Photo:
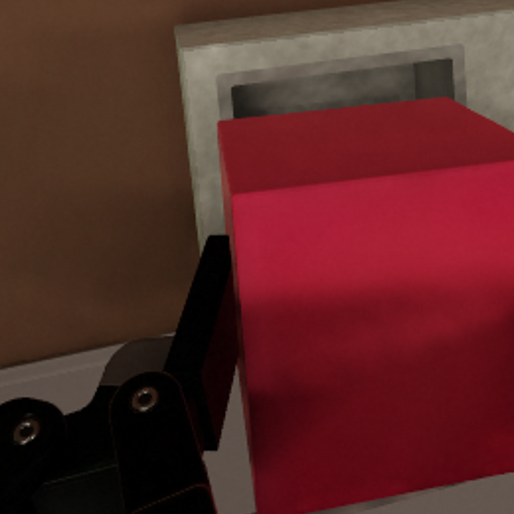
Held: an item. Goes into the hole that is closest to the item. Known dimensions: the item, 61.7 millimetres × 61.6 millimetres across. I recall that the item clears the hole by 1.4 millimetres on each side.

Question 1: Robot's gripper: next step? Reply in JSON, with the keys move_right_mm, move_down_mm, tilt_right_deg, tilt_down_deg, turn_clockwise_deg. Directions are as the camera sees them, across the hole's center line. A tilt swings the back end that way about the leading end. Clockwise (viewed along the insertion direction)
{"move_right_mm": 7.6, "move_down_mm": -4.8, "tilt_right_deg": 3, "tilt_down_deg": 3, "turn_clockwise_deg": -1}

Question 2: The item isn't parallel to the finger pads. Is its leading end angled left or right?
left

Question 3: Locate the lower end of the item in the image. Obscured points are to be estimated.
[342, 222]

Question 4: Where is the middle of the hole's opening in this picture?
[353, 181]

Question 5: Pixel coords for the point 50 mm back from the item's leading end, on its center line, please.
[393, 307]

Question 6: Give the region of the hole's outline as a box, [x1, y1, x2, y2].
[230, 57, 463, 306]

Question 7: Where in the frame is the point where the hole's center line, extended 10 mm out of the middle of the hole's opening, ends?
[363, 193]

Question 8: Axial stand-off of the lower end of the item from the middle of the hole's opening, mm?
17.2 mm

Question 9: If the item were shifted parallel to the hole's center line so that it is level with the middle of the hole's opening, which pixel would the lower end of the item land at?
[327, 199]
